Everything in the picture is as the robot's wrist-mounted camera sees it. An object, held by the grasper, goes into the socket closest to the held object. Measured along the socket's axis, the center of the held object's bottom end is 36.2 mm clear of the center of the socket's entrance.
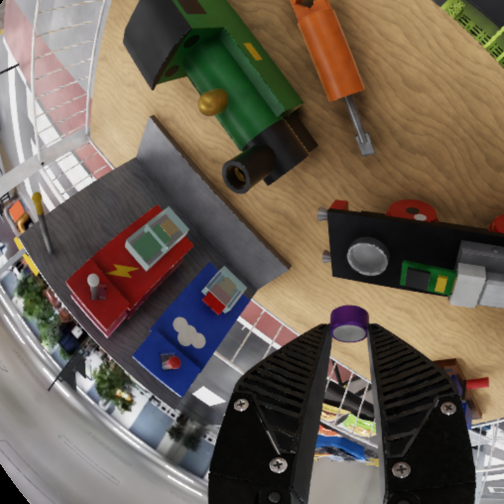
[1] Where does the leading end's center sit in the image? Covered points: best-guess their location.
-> (349, 315)
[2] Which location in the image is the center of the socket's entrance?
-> (366, 260)
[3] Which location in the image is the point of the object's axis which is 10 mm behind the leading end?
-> (349, 333)
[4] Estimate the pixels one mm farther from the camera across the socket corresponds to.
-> 1.4
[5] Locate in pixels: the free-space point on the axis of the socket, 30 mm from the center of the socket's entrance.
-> (350, 299)
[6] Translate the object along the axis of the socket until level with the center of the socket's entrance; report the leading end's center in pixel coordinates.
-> (369, 266)
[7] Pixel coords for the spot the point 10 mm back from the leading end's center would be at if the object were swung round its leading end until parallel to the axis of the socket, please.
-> (343, 332)
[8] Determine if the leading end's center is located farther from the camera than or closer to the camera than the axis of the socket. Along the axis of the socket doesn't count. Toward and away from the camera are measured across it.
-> Farther
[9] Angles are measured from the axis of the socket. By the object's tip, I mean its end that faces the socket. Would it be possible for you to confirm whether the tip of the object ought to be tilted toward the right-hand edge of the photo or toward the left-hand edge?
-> It ought to be tilted toward the right-hand edge.
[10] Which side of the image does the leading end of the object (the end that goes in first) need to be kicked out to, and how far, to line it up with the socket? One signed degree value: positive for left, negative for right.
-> -16.7°
